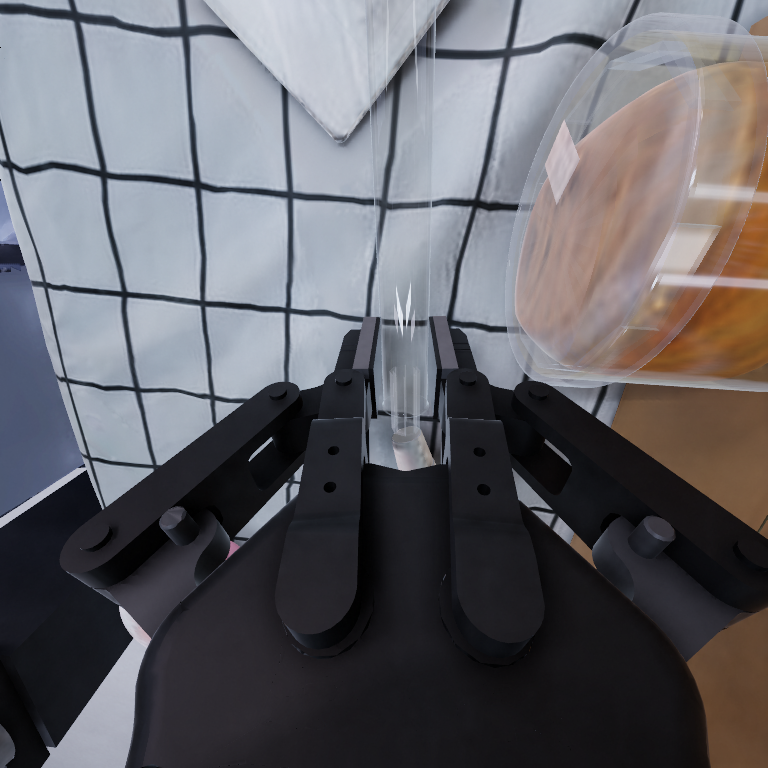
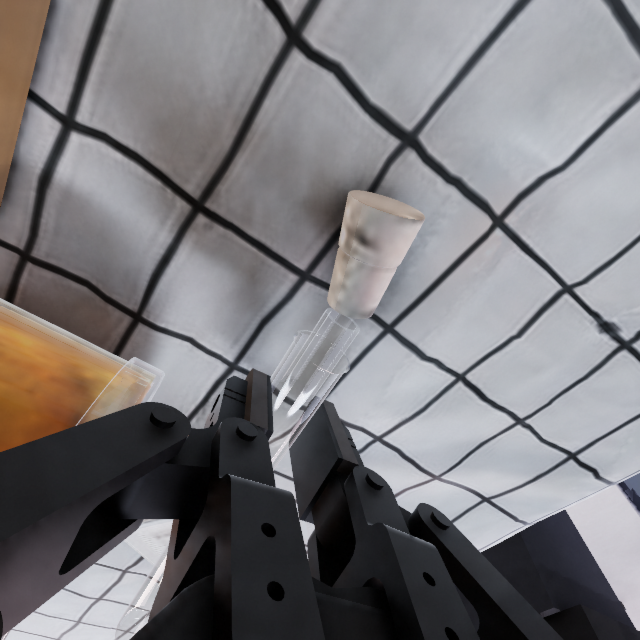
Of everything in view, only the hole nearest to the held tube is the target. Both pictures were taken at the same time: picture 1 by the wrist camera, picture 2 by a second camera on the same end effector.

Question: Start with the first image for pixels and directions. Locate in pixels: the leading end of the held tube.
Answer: [405, 428]

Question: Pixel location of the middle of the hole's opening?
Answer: [406, 434]

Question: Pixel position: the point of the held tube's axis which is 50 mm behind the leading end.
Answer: [404, 323]

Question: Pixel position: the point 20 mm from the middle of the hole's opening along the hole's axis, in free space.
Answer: [394, 397]

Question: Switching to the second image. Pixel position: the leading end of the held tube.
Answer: [343, 320]

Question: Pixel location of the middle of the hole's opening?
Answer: [349, 306]

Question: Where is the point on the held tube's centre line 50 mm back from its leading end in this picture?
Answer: [269, 429]

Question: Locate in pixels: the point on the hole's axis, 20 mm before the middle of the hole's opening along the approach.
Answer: [331, 356]

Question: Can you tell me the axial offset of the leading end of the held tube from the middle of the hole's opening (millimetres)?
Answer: 4.3 mm

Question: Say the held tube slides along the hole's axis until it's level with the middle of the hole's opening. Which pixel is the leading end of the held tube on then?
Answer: [347, 308]

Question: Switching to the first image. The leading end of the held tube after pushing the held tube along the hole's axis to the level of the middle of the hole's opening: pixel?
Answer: [408, 435]

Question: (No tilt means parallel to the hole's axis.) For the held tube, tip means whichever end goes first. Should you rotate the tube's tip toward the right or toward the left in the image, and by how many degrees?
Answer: Toward the right, 14°

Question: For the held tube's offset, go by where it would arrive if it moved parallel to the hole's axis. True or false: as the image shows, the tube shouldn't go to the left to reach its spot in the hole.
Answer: False

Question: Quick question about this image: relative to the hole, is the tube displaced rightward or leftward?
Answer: It's displaced rightward.

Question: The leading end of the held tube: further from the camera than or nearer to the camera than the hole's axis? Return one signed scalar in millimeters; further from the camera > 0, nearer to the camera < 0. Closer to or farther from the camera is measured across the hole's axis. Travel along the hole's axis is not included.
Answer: -1.9

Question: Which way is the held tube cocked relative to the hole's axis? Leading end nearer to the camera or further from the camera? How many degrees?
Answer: further, 8°

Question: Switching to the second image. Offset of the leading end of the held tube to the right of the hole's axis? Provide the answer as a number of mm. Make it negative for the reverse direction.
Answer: -0.5
